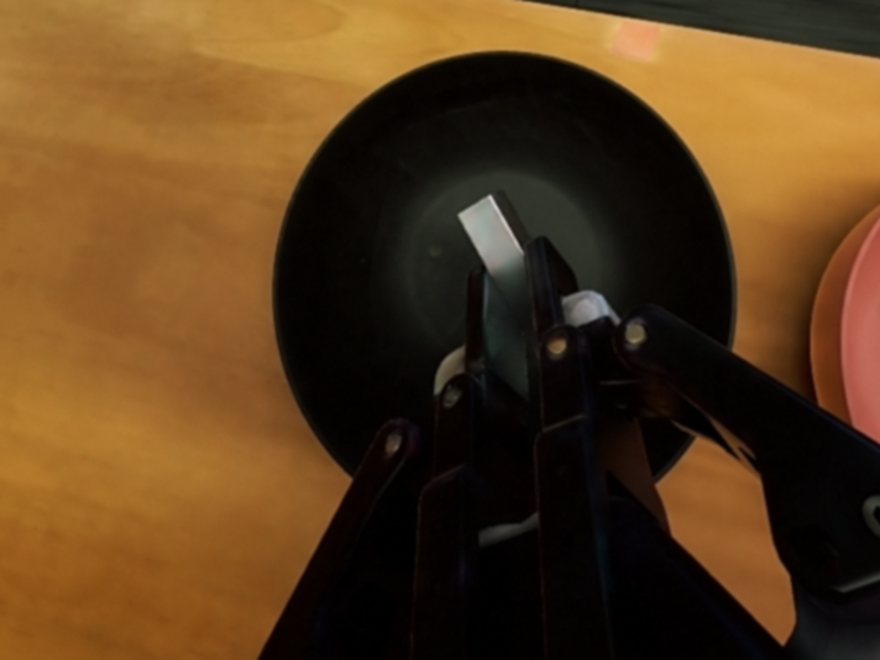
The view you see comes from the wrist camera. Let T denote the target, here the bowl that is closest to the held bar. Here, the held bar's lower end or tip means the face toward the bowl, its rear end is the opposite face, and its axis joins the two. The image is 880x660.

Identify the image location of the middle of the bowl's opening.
(497, 258)
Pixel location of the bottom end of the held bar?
(529, 271)
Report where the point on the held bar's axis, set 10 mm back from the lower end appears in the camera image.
(524, 280)
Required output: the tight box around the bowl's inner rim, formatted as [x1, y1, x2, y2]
[277, 54, 731, 531]
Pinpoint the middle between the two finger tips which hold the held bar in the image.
(522, 272)
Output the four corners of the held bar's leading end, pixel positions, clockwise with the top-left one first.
(471, 205), (502, 187), (590, 340), (556, 357)
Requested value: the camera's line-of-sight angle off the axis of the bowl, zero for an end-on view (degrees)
4
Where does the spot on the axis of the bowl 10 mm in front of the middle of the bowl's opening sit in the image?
(496, 257)
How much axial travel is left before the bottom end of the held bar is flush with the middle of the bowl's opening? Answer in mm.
Can't tell exactly from nearly end-on: probably 10 to 31 mm. A look from the side would help.
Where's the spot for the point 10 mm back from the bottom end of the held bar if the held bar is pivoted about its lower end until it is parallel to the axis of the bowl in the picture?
(529, 269)
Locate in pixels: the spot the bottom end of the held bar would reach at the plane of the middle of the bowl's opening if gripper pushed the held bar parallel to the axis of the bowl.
(528, 272)
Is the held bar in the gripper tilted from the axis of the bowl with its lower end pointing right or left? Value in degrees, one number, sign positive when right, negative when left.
10
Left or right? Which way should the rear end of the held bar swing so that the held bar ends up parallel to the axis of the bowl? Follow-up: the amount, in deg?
10° right
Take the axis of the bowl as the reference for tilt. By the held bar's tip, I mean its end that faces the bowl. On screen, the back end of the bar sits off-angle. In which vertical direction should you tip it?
Up
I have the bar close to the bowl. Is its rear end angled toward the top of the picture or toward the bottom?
Bottom
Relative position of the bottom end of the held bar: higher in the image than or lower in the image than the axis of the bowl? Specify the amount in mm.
4.8 mm lower
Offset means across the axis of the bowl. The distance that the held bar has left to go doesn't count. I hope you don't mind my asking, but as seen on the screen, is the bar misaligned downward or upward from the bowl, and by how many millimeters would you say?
Downward, 4.8 mm
